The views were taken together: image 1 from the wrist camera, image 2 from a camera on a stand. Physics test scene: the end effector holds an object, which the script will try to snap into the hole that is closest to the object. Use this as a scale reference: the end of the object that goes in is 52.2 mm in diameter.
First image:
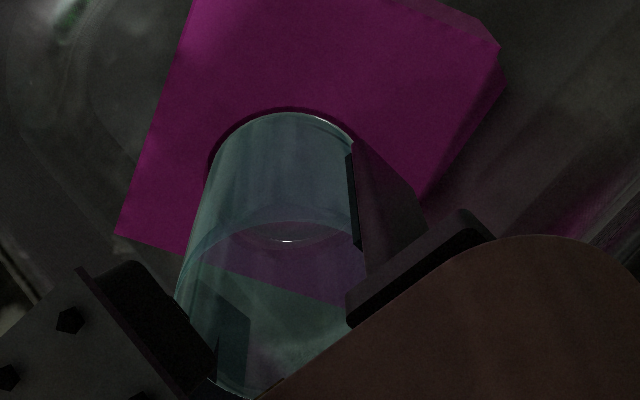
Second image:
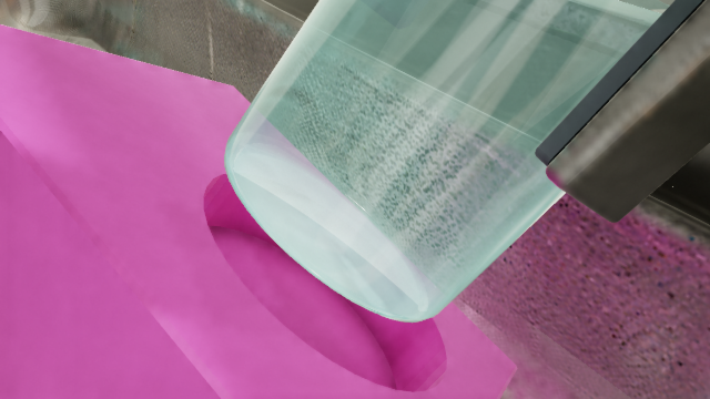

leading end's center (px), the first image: (289, 181)
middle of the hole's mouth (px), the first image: (290, 187)
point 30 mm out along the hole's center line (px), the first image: (289, 234)
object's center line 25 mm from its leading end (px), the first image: (289, 221)
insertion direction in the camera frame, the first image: [-0.03, -0.48, 0.88]
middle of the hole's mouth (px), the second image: (332, 270)
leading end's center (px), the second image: (330, 229)
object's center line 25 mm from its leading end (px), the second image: (414, 128)
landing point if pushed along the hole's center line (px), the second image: (310, 253)
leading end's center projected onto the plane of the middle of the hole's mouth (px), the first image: (289, 172)
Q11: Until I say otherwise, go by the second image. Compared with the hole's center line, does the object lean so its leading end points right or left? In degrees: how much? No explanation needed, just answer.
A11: 0 degrees
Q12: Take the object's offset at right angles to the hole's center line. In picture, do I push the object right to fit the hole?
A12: Yes
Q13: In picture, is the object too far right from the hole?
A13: No
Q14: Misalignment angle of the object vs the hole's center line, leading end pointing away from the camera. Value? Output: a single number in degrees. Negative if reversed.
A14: -1
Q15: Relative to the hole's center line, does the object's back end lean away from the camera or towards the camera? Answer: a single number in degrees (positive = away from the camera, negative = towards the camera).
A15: +1
